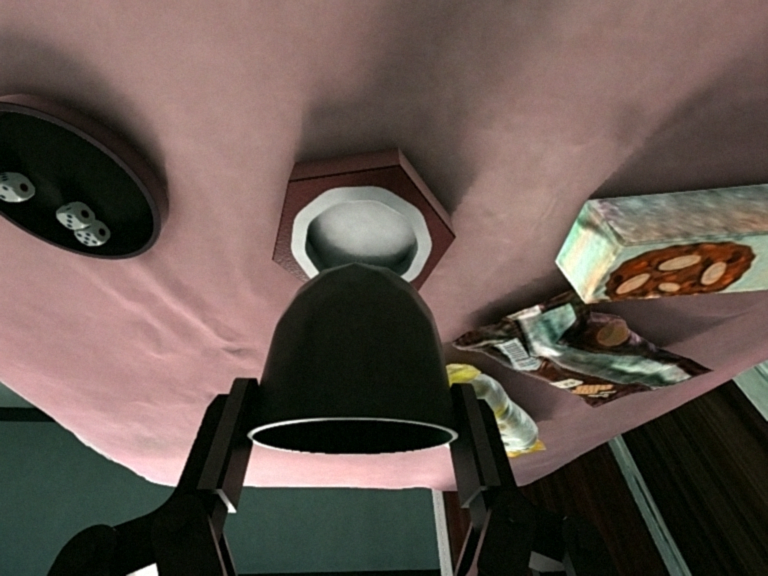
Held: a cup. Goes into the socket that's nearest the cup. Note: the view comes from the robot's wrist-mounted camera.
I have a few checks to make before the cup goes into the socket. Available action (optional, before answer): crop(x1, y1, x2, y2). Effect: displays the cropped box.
crop(170, 80, 610, 520)
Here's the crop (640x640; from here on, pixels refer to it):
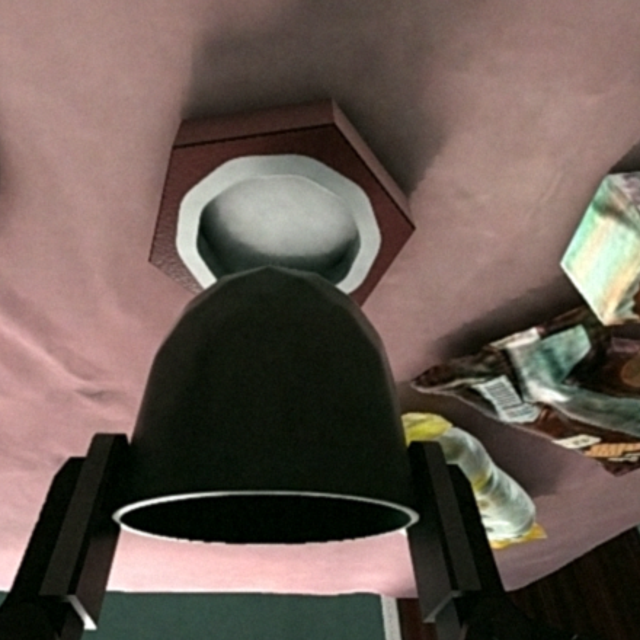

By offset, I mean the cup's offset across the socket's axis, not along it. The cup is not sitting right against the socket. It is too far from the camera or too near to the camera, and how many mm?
Too far from the camera, by 1 mm.

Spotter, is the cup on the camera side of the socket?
No

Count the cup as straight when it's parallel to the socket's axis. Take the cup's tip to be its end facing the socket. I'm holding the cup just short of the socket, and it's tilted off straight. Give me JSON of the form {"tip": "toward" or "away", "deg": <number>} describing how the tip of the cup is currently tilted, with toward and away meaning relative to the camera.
{"tip": "toward", "deg": 10}
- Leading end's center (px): (276, 306)
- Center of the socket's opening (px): (278, 246)
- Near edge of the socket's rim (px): (281, 173)
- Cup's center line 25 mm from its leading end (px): (274, 372)
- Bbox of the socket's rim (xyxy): [196, 174, 360, 302]
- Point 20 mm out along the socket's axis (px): (277, 282)
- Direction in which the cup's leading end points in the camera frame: [-0.01, -0.83, 0.56]
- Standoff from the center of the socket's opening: 31 mm
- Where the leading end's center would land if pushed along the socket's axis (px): (278, 249)
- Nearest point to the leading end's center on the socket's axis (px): (276, 303)
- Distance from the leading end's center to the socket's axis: 1 mm
